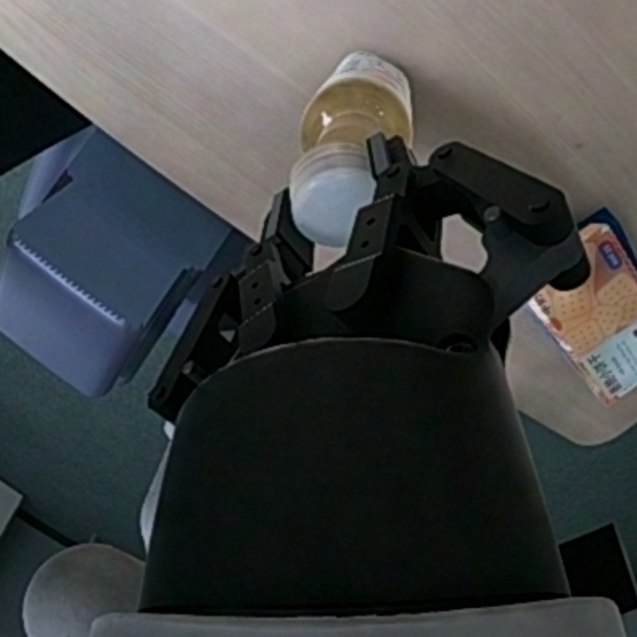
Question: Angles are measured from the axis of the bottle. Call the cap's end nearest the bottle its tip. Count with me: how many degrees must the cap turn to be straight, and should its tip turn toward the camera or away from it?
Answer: 11.9 degrees, away from the camera.
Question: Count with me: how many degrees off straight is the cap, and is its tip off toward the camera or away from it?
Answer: 11.9 degrees, toward the camera.
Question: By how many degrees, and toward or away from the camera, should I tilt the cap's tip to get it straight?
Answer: 11.9 degrees, away from the camera.
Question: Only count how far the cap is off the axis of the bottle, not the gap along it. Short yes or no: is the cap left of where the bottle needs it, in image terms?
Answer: Yes
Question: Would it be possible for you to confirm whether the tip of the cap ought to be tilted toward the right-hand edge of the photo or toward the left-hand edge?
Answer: It ought to be tilted toward the right-hand edge.
